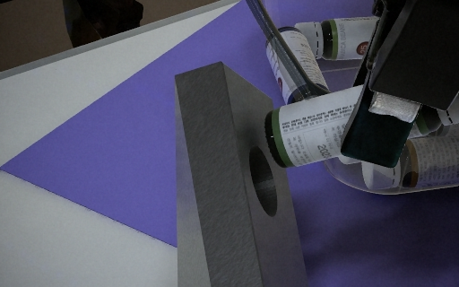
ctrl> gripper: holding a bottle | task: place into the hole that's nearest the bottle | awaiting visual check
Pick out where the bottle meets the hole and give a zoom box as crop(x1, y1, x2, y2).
crop(220, 40, 430, 250)
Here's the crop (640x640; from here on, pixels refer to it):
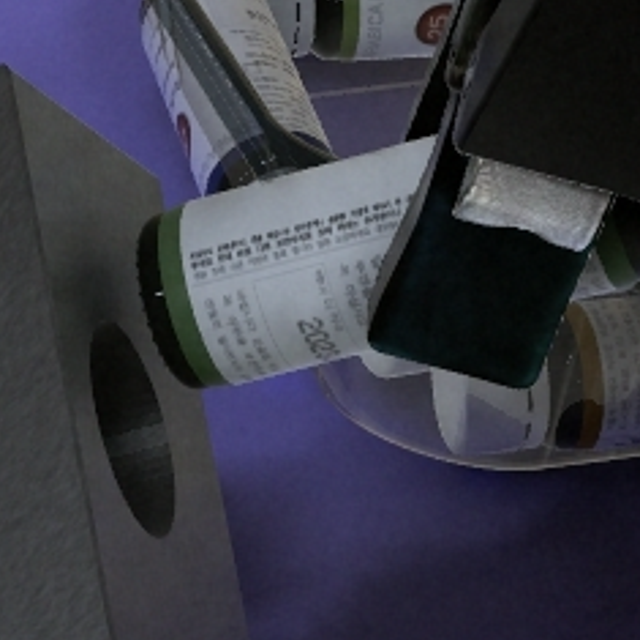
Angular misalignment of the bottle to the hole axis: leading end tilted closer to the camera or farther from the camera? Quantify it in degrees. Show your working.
If it were straight, the bottle would be seen about 74° from end-on
It's seen about 74° from end-on
Its rear end leans 74 - 74 = 0°
Answer: 0°
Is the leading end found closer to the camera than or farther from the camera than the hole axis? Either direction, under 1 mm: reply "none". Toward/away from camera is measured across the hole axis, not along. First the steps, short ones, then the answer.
Leading end at (163, 305), hole at (133, 428)
Gap along the axis ≈ 5.2 mm
Pushed straight in, it lands at (126, 316)
Its miss has a component of 22.6 px farther from the camera
Scale that way ≈ 2.22 px/mm
Offset = 22.6 / 2.22 = 10.2 mm
Answer: Farther
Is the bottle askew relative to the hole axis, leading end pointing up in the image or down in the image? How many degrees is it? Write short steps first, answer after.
Leading end at (163, 305)
20 mm back along its center line: (311, 267)
If it were straight, that would be at (310, 264)
The difference has a component of 3.1 px down in the image
At about 7.96 px/mm, that's 3.1 / 7.96 = 0.4 mm
Its rear end leans asin(0.4 / 20) = 1° that way, so its leading end points up in the image
Answer: 1° up
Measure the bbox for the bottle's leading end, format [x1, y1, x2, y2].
[130, 219, 195, 391]
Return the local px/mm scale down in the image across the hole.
8.0
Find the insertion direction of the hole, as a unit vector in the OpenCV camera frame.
[-0.92, 0.26, 0.30]
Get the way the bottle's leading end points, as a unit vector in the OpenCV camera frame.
[-0.92, 0.24, 0.31]
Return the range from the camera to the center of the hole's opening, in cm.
43.6 cm
